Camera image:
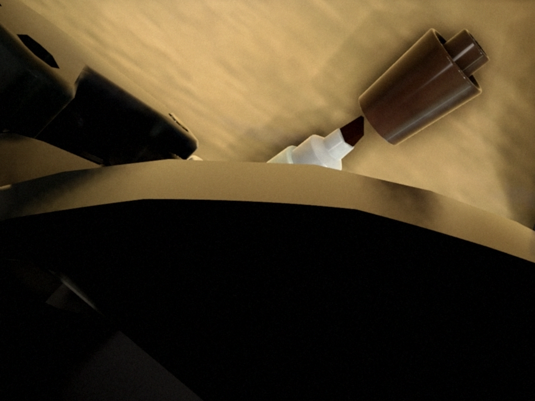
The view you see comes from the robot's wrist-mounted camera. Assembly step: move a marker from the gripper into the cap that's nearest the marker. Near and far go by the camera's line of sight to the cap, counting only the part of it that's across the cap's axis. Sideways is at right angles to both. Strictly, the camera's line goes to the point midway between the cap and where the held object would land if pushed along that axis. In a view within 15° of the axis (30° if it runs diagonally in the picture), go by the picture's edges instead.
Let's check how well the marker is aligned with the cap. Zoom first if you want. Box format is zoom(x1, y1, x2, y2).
zoom(280, 50, 410, 180)
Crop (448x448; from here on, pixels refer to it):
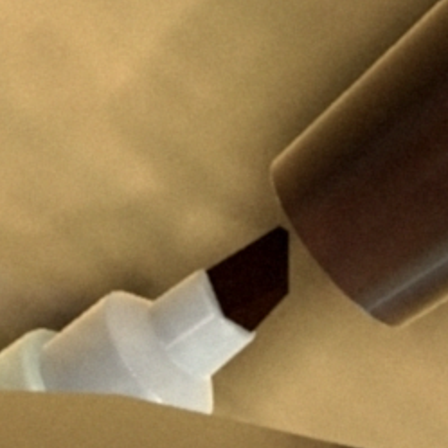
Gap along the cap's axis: 3 mm
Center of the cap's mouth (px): [337, 244]

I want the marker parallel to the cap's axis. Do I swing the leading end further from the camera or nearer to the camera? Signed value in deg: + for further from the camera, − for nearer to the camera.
0

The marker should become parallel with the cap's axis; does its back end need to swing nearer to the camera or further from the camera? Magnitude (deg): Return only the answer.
0 deg
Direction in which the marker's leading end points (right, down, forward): [0.69, -0.54, -0.49]
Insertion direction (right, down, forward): [0.69, -0.54, -0.48]
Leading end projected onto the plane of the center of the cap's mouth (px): [322, 222]
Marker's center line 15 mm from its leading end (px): [143, 362]

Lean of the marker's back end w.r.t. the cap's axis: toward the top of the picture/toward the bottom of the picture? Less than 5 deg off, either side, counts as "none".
none
